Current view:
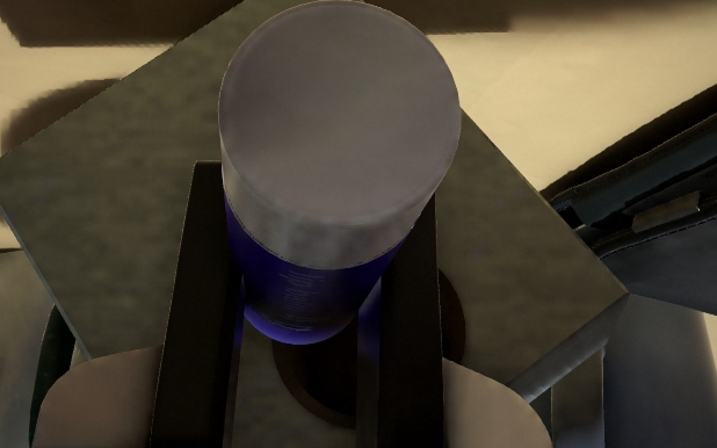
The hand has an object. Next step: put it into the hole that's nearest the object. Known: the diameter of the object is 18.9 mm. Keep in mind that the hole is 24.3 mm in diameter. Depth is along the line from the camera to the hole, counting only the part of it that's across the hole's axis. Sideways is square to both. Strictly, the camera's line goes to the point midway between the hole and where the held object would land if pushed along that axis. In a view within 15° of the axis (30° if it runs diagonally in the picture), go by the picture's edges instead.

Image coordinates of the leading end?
(300, 277)

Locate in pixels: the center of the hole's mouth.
(367, 331)

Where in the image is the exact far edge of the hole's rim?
(337, 258)

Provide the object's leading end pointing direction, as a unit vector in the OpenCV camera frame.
[-0.09, 0.29, 0.95]

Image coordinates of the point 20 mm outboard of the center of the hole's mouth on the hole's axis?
(352, 285)

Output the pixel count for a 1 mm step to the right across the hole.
7.0

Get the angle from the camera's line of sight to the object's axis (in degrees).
11

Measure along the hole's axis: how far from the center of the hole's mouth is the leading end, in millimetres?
6.1 mm

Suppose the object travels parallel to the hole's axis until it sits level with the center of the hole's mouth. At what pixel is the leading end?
(306, 291)

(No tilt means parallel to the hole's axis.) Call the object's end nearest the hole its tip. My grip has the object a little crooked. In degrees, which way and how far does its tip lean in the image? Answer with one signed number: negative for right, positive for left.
8°

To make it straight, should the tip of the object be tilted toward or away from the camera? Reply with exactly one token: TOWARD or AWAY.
TOWARD

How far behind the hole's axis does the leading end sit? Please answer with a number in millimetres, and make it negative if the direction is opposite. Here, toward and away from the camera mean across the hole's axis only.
9.1

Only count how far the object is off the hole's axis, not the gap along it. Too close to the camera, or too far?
Too far.

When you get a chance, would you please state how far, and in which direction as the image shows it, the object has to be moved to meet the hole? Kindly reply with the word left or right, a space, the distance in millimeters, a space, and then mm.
right 6.1 mm

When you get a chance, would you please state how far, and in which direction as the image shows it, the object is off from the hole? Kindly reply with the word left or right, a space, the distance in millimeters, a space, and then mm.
left 6.1 mm
